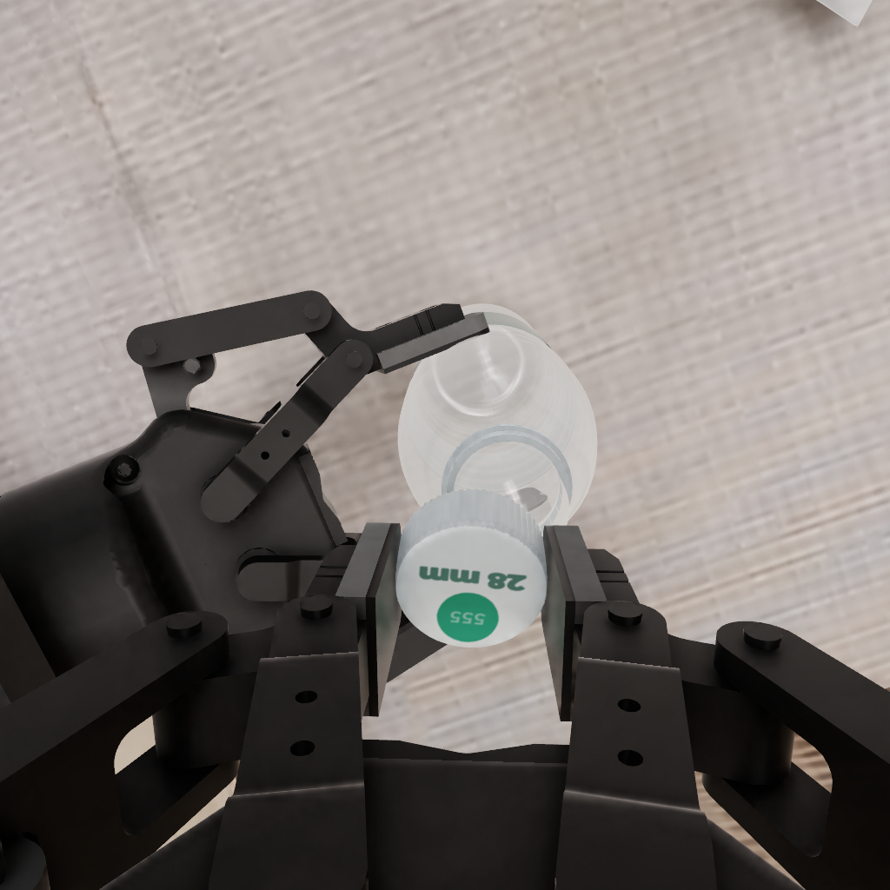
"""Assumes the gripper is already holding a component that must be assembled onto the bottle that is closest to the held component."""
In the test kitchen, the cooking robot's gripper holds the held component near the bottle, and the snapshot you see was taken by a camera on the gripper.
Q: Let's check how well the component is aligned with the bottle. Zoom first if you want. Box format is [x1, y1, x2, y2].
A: [290, 400, 600, 710]
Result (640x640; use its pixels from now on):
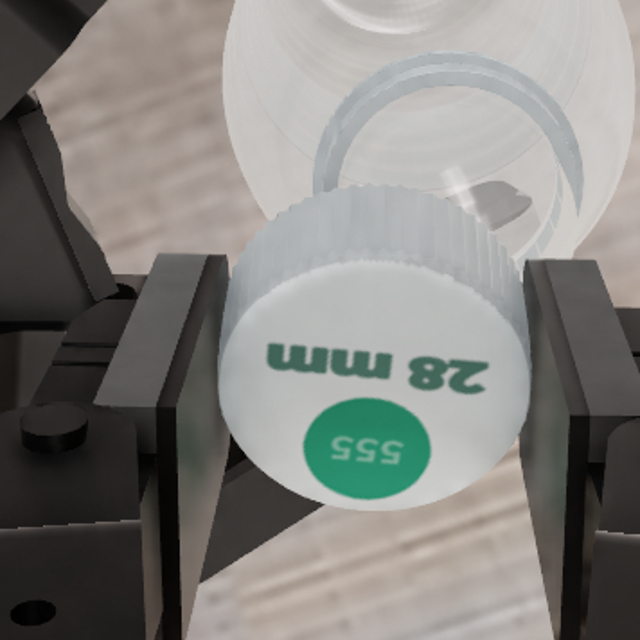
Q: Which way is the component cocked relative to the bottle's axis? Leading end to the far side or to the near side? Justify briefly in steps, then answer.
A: Leading end at [374, 313]
10 mm back along its center line: [374, 371]
If it were straight, that would be at [376, 352]
The difference has a component of 19.6 px to the far side
At about 9.63 px/mm, that's 19.6 / 9.63 = 2.0 mm
Its rear end leans asin(2.0 / 10) = 12° that way, so its leading end points to the near side
Final answer: near side
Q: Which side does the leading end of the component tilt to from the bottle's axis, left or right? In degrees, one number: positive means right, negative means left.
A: 3
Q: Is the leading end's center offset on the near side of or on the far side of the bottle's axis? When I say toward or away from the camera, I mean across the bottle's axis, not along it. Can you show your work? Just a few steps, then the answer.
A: Leading end at [374, 313], bottle at [457, 229]
Gap along the axis ≈ 10.9 mm
Pushed straight on, it lands at [373, 276]
Its miss has a component of 37.0 px to the far side
Scale that way ≈ 8.68 px/mm
Offset = 37.0 / 8.68 = 4.3 mm
Final answer: far side
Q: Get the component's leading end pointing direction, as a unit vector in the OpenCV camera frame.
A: [0.04, -0.43, 0.90]
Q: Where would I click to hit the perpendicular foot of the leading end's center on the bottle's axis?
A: [464, 263]
